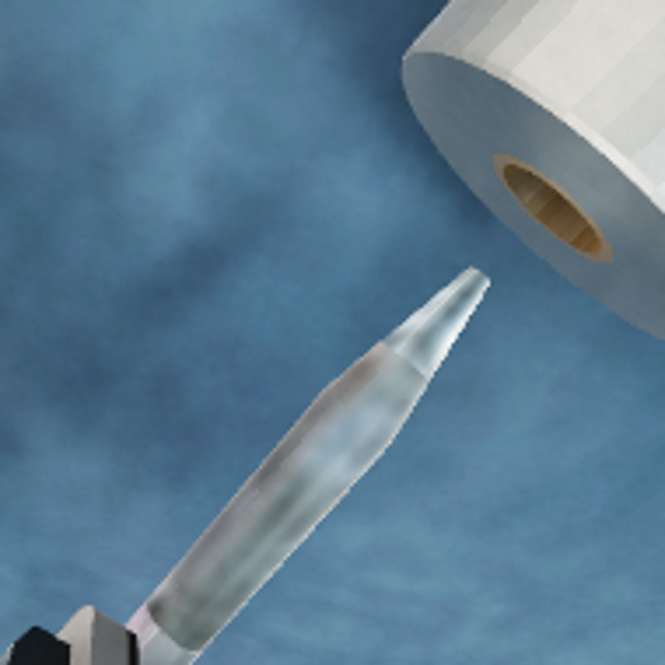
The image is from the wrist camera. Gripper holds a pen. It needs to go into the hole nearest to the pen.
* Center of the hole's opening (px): [550, 209]
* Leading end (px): [479, 275]
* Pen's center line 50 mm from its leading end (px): [197, 599]
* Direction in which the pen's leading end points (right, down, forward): [0.63, -0.76, -0.17]
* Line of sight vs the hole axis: 77°
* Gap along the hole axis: 0.0099 m
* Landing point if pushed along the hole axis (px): [553, 205]
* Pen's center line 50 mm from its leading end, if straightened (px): [183, 556]
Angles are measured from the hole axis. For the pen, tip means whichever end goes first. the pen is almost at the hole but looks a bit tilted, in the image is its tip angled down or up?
its tip is angled up.
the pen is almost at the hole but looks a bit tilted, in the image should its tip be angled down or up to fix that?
its tip should be angled down.
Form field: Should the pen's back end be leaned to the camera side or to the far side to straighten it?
The back end should be leaned 7° to the far side.
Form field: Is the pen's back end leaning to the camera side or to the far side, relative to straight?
The back end leans 7° to the camera side.
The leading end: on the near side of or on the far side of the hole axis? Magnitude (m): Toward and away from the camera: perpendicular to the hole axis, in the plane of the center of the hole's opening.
Near side, 0.0021 m
